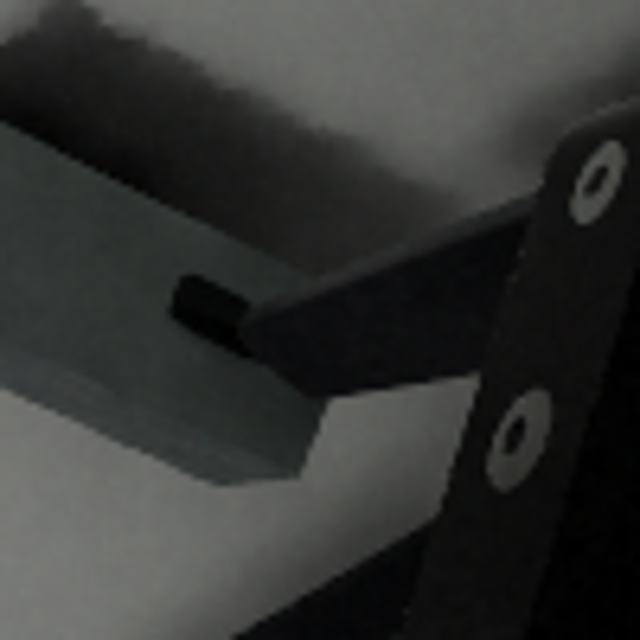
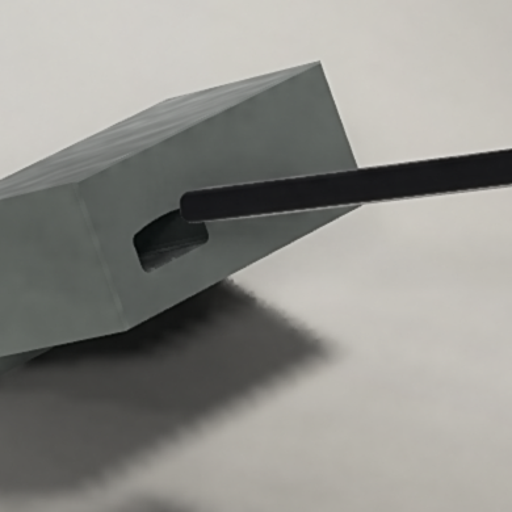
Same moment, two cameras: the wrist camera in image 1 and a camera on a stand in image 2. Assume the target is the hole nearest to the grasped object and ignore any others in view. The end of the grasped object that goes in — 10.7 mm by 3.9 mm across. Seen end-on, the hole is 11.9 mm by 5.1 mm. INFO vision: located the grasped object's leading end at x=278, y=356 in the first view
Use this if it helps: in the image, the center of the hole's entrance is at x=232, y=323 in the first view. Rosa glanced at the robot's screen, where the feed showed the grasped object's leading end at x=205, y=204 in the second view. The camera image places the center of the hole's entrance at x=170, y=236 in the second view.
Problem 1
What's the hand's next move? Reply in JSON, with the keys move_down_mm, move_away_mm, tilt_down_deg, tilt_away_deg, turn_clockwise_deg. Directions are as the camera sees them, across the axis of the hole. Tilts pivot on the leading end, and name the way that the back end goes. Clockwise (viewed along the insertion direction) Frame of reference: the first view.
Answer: {"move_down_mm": -3.9, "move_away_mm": 0.0, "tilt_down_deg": 0, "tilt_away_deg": -5, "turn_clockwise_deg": -15}
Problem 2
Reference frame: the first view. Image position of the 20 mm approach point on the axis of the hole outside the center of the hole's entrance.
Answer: x=306, y=300
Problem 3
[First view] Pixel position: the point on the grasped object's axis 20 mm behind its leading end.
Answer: x=377, y=330
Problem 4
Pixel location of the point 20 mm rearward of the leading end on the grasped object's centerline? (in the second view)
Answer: x=333, y=188
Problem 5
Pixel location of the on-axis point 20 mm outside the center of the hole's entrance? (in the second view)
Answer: x=299, y=207
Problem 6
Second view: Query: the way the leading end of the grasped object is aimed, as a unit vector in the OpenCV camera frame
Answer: [-0.65, 0.10, 0.76]
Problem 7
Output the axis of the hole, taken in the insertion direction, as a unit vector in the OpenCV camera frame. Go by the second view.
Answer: [-0.67, 0.18, 0.72]
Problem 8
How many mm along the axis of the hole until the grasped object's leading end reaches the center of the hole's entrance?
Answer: 9.2 mm
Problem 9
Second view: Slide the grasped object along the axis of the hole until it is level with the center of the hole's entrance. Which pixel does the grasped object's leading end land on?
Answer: x=147, y=218
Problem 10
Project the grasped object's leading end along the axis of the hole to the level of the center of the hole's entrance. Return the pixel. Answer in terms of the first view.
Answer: x=245, y=365
